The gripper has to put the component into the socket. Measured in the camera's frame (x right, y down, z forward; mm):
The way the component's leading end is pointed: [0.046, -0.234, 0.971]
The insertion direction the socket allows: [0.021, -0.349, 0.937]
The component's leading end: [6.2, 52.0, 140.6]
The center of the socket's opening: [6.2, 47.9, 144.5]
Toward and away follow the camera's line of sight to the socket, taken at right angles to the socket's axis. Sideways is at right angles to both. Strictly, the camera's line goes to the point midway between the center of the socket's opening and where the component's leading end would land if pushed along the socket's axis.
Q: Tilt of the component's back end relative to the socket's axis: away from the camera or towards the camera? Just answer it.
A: towards
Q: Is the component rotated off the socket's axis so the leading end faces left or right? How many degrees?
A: right, 1 deg
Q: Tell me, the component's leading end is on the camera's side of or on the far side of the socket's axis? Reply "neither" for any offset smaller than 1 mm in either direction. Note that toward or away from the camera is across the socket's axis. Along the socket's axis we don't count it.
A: far side
